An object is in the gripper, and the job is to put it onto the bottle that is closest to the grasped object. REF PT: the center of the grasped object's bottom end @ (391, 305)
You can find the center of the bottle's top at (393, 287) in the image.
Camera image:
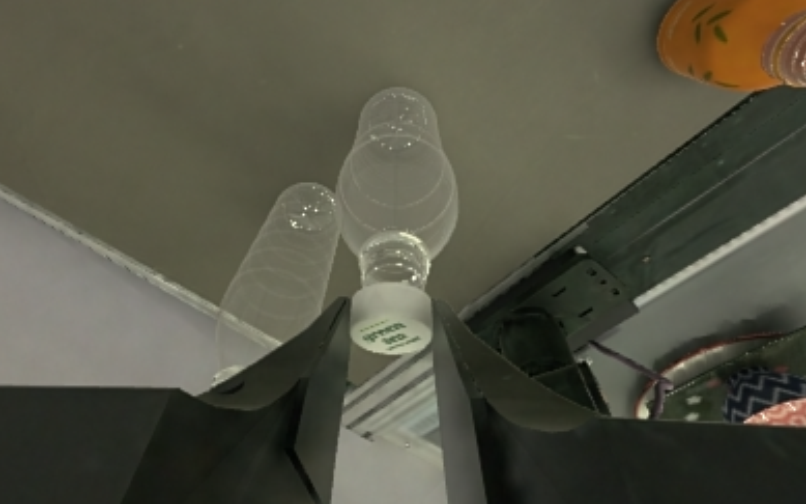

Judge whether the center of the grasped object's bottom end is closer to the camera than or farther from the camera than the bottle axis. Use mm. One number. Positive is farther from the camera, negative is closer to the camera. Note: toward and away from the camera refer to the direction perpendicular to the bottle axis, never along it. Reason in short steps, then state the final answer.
Leading end at (391, 305), bottle at (393, 287)
Gap along the axis ≈ 12.3 mm
Pushed straight on, it lands at (392, 283)
Its miss has a component of 4.2 px closer to the camera
Scale that way ≈ 1.89 px/mm
Offset = 4.2 / 1.89 = 2.2 mm
=> -2.2
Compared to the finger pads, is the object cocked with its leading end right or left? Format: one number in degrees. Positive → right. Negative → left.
0
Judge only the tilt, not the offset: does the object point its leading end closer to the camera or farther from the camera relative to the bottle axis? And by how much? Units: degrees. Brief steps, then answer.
If it were straight, the object would be seen about 45° from end-on
It's seen about 59° from end-on
Its back end leans 59 - 45 = 14° farther from the camera, so its leading end points closer to the camera
=> 14° closer
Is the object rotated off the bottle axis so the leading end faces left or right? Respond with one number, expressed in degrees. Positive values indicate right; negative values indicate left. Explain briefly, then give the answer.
Leading end at (391, 305)
10 mm back along its center line: (390, 330)
If it were straight, that would be at (390, 325)
The difference has a component of 0.4 px right
At about 2.82 px/mm, that's 0.4 / 2.82 = 0.1 mm
Its back end leans asin(0.1 / 10) = 1° that way, so its leading end points left
=> -1
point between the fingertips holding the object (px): (391, 294)
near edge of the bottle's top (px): (394, 262)
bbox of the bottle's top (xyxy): [363, 263, 424, 309]
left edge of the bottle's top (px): (363, 286)
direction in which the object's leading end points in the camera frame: [0.05, -0.69, 0.72]
